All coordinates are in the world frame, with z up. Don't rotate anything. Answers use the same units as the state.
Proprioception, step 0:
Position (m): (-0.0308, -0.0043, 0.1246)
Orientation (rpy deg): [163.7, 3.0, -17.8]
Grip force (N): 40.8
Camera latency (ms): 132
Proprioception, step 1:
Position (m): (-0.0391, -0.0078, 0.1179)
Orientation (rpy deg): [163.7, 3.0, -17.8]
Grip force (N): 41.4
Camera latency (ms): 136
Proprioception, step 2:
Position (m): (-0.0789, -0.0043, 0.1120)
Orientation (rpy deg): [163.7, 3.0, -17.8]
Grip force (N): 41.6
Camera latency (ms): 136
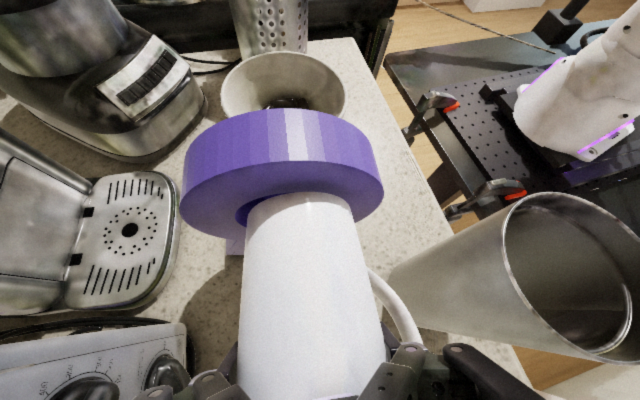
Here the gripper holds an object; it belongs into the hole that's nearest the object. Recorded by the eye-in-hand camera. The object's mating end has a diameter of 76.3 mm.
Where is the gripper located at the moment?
(-0.0789, -0.0043, 0.1120)

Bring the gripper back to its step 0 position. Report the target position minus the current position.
(0.0481, 0.0000, 0.0126)
